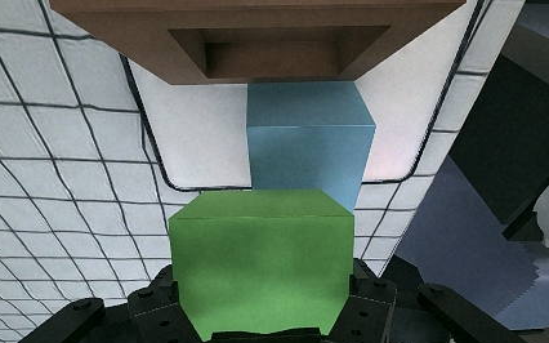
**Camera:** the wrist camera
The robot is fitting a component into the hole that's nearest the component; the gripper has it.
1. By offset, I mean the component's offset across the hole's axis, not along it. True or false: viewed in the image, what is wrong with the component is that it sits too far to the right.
False
